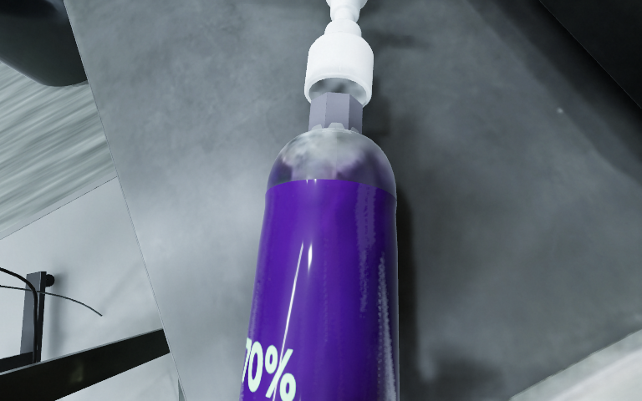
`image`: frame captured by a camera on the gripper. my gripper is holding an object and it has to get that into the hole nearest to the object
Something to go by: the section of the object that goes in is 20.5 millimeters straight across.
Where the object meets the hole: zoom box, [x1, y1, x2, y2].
[170, 30, 450, 310]
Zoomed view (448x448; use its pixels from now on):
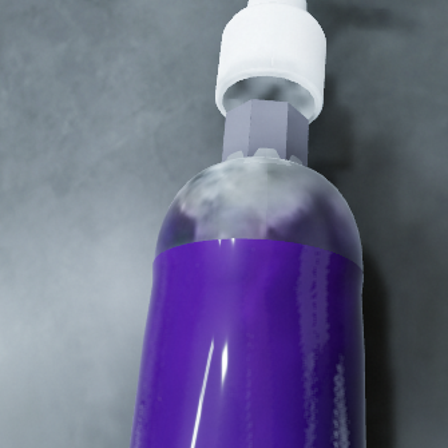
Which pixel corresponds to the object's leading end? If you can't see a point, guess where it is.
x=265, y=126
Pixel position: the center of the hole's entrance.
x=268, y=105
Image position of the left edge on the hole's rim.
x=221, y=102
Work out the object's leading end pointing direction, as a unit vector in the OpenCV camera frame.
[0.06, -0.95, 0.30]
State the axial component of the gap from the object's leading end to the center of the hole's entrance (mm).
4.1
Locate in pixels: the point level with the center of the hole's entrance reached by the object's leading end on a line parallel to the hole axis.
x=267, y=111
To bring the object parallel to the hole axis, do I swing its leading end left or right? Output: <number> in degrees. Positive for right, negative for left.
2
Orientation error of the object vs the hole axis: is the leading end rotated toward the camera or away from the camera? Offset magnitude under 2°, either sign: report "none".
Away
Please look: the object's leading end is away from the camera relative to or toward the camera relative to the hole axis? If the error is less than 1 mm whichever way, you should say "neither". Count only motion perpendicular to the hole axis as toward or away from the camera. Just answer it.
Away
